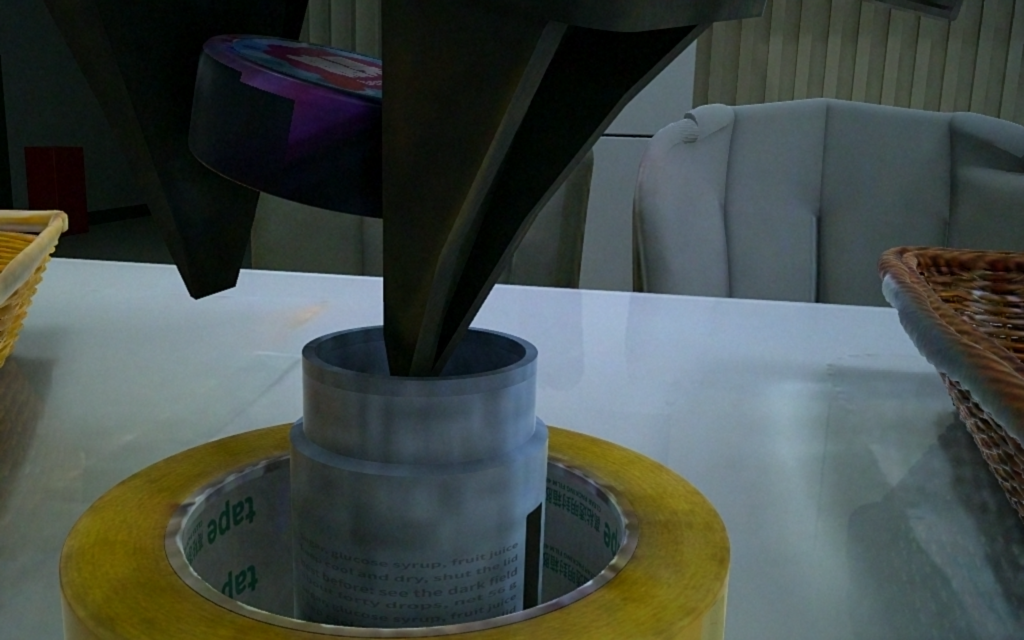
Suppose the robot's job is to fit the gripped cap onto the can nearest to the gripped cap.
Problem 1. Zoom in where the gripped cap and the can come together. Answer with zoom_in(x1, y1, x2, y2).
zoom_in(160, 0, 730, 570)
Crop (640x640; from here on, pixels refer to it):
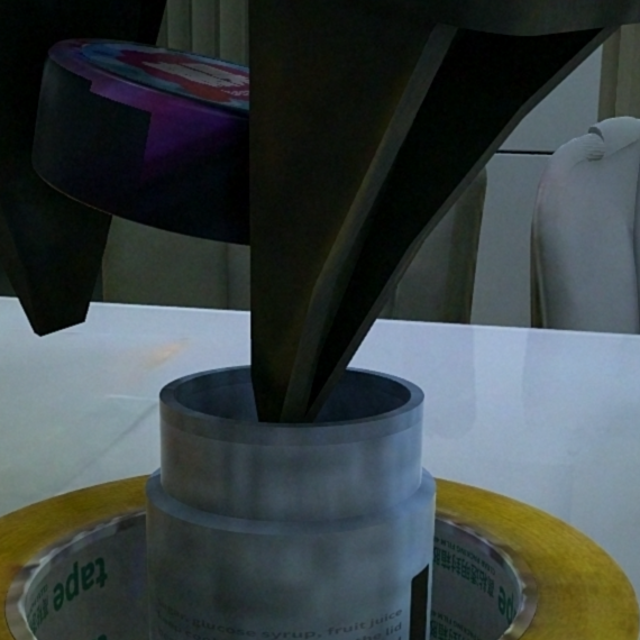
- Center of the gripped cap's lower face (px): (200, 191)
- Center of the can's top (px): (293, 391)
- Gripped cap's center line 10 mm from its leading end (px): (212, 127)
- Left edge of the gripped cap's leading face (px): (33, 156)
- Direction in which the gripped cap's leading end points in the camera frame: [-0.25, 0.90, 0.36]
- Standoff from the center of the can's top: 29.2 mm
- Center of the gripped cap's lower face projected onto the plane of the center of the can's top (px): (202, 376)
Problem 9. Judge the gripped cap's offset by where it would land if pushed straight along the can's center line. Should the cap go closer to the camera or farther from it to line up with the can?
Closer
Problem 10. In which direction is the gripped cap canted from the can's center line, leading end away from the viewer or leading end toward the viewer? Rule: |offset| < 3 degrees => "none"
Away
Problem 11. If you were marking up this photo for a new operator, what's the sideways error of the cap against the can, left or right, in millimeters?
Left, 14.1 mm
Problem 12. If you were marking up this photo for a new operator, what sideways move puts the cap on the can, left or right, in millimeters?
Right, 14.1 mm
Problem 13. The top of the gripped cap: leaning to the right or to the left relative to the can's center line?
Right
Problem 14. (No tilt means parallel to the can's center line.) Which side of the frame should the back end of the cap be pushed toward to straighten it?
Left
